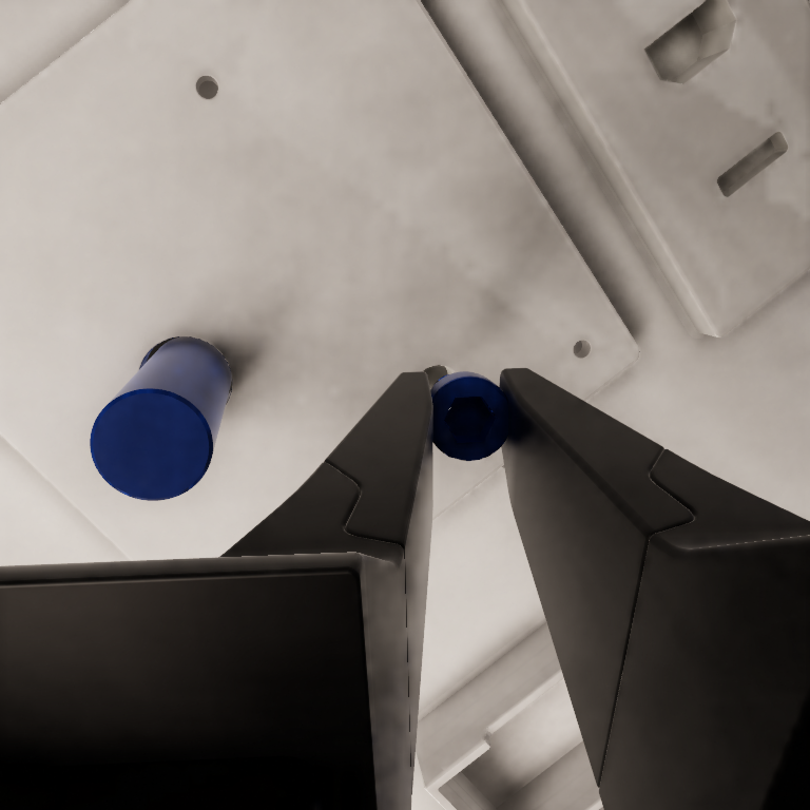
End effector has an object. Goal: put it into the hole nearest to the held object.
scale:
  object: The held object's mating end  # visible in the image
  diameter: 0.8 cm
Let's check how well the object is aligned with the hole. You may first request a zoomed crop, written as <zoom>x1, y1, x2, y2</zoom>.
<zoom>410, 300, 560, 450</zoom>
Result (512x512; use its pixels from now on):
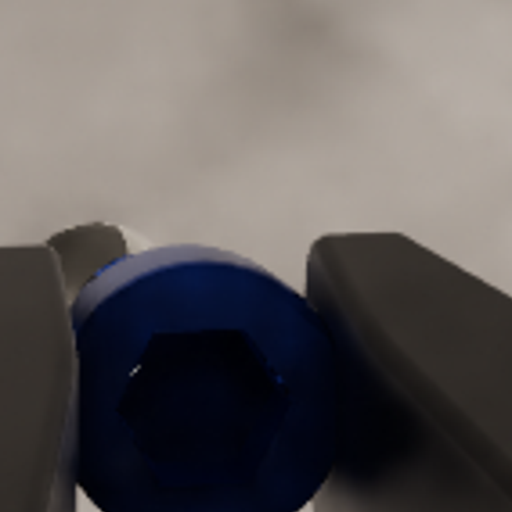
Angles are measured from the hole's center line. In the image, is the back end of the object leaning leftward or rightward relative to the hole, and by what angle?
Leftward, 9°
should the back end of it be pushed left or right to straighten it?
right
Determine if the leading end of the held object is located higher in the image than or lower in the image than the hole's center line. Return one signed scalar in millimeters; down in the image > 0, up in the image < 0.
-1.6
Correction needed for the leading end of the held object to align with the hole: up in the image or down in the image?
down
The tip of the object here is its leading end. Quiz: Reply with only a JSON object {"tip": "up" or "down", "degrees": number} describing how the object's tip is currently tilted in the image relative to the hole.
{"tip": "down", "degrees": 6}
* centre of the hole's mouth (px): (93, 296)
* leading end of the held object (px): (144, 325)
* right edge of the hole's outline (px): (166, 293)
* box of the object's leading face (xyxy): [70, 252, 217, 398]
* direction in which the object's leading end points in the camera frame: [-0.02, -0.14, 0.99]
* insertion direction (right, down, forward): [-0.18, -0.24, 0.95]
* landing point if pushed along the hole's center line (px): (84, 270)
